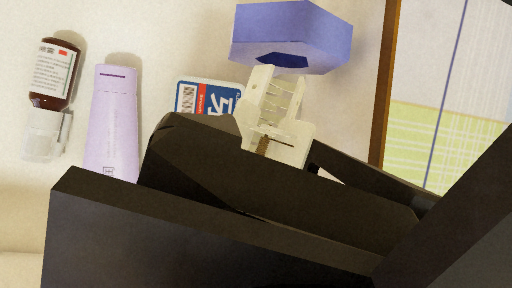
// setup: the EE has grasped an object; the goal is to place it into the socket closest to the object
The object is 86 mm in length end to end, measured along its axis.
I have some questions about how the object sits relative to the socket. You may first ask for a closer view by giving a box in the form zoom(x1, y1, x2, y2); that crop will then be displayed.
zoom(180, 10, 350, 180)
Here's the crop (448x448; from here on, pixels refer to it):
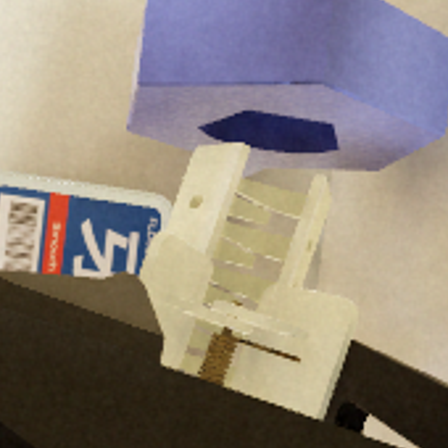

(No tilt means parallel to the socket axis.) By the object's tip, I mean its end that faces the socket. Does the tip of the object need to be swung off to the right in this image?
No.

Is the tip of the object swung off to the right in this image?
Yes.

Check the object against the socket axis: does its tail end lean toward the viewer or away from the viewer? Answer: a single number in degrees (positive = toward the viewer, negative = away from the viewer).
1

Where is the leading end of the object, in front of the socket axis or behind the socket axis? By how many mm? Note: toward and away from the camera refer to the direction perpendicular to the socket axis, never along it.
Can't tell exactly from this view: somewhere between 19 mm in front and 9 mm in front. A closer look or another angle would help.
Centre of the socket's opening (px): [273, 134]
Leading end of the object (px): [269, 169]
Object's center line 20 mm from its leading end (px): [239, 254]
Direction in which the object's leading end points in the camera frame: [0.33, -0.94, 0.00]
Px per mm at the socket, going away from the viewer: 1.1
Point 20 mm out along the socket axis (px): [263, 218]
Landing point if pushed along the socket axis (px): [275, 117]
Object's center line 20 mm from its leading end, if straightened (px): [258, 259]
